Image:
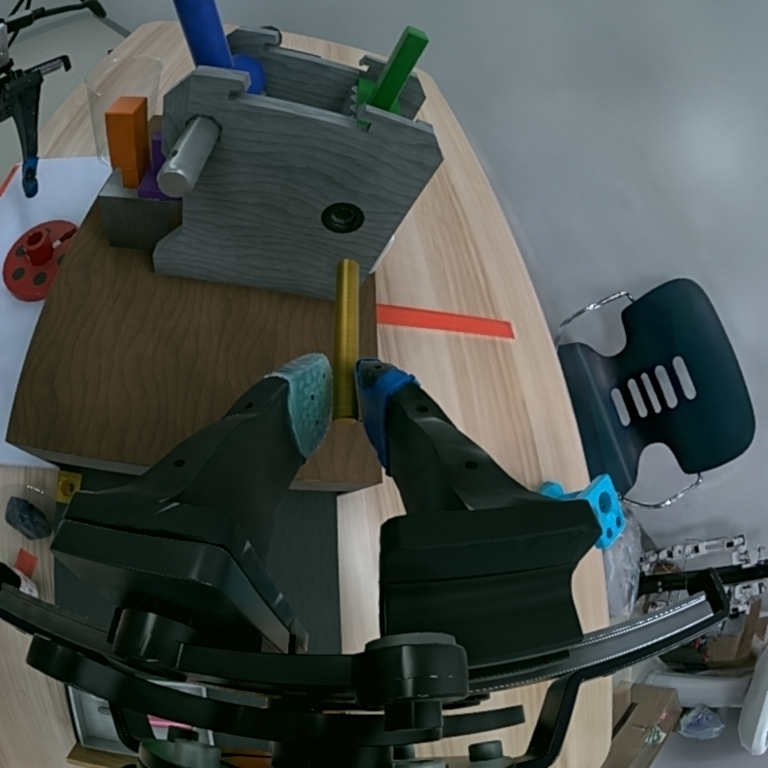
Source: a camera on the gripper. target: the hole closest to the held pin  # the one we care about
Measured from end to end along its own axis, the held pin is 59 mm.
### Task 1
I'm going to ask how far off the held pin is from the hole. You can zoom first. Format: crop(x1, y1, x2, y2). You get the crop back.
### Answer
crop(280, 190, 460, 370)
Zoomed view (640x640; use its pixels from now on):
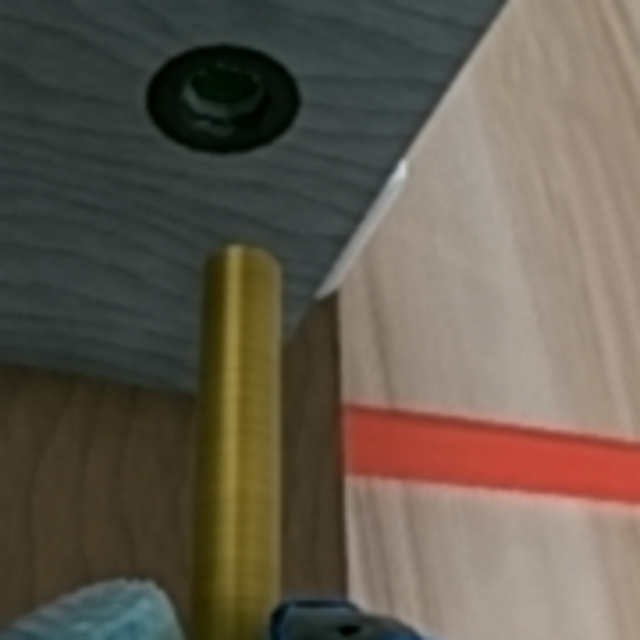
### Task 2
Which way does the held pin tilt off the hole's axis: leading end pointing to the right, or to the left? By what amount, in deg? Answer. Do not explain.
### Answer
left, 1 degree
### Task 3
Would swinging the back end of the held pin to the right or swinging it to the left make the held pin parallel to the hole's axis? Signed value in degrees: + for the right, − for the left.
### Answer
-1
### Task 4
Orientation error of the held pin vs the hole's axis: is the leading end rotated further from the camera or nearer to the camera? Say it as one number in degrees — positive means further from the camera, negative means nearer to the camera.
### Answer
0
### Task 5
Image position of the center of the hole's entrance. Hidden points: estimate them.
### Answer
(223,100)
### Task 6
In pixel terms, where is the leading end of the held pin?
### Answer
(241,267)
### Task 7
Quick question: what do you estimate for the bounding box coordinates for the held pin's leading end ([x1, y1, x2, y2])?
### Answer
[202, 242, 279, 291]
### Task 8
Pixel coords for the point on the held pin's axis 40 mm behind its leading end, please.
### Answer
(234,613)
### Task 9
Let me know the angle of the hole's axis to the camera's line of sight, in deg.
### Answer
43 degrees
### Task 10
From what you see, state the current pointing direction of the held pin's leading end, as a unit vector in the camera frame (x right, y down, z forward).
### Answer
[-0.03, -0.93, 0.38]
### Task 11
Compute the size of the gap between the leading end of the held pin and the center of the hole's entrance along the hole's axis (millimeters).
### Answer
25.8 mm
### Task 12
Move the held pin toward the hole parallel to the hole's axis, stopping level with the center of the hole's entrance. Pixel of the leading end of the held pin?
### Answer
(250,100)
